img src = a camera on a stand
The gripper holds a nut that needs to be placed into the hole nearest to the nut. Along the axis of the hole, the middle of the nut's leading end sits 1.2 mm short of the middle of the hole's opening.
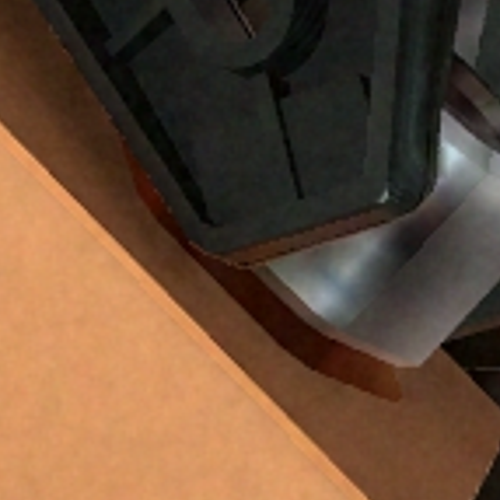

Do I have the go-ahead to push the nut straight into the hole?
No. Tilt the nut's tail end 2° right, pivoting on its leading end. Then slide it straight in.
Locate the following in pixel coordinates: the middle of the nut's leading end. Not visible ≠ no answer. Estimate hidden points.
[274, 248]
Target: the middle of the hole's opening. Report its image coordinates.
[257, 255]
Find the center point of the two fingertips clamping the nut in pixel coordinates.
[418, 245]
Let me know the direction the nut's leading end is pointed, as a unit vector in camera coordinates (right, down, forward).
[-0.65, 0.74, 0.17]
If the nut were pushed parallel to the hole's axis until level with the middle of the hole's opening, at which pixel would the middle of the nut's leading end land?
[262, 260]
